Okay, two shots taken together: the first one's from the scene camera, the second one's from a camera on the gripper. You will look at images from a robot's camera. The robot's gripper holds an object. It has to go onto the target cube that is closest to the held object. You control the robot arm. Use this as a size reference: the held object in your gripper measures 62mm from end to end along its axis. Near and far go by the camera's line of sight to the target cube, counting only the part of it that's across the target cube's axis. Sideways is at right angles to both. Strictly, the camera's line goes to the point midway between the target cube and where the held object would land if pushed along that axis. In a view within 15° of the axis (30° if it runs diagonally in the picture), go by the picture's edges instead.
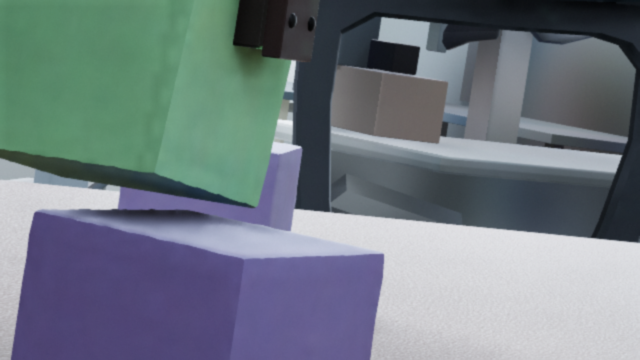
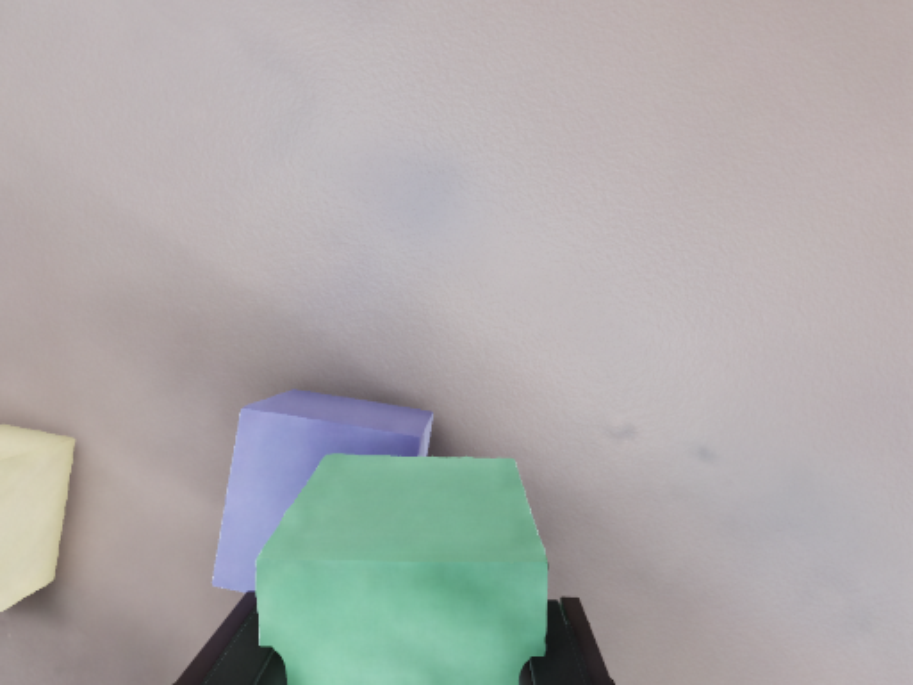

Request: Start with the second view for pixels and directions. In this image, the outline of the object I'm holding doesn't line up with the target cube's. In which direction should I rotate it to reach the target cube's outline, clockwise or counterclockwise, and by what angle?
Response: Clockwise, 9°.
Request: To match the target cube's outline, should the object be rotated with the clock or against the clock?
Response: with
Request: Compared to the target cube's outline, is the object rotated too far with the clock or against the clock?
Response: against
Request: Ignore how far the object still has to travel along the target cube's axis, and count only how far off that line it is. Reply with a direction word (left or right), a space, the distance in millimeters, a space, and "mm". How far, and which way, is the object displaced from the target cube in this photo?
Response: right 33.7 mm
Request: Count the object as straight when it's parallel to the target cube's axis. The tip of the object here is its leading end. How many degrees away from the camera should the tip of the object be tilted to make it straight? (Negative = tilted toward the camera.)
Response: 7°
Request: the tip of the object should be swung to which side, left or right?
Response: right
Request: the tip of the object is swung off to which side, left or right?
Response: left
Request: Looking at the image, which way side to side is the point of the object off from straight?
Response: Left
